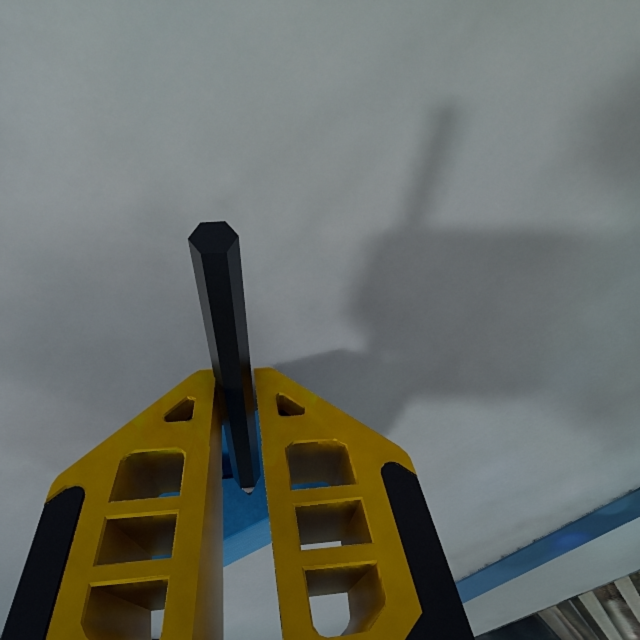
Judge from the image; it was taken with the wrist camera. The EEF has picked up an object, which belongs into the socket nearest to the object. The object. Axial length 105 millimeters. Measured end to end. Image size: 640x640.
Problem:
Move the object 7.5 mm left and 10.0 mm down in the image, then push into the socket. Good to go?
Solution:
No. That move goes the wrong way. Tilt the object's back end 2° right and 7° down in the image, pivoting on its leading end. Move the object 7.5 mm left and 10.0 mm up in the image. Then guide it straight in.
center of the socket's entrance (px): (227, 464)
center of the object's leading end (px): (249, 493)
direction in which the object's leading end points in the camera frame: [-0.05, 0.60, 0.80]
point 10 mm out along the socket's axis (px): (225, 454)
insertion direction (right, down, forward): [-0.08, 0.50, 0.86]
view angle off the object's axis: 20°
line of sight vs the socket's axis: 16°
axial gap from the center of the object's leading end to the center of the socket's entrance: 5.4 mm
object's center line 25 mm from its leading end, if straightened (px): (247, 469)
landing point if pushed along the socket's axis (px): (249, 497)
